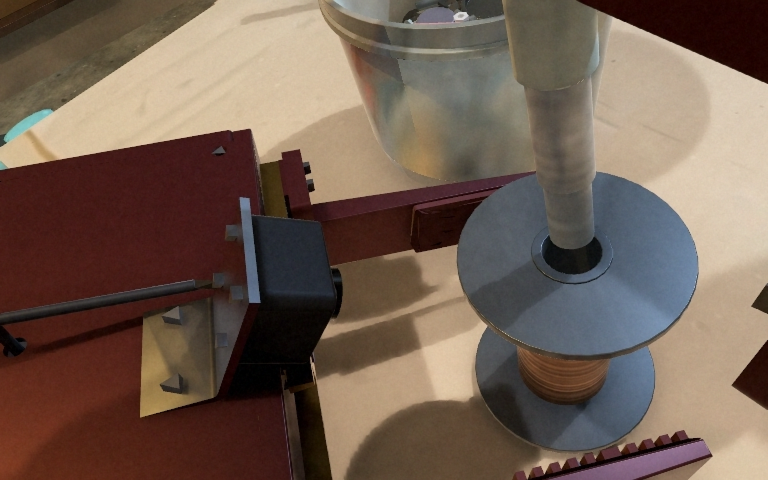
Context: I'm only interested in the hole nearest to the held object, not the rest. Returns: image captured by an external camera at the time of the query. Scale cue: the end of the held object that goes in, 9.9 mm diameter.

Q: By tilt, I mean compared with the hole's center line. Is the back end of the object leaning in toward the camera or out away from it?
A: away
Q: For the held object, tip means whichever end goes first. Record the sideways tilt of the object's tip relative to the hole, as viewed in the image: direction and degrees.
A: Right, 7°
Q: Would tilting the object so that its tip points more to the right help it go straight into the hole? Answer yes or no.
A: no
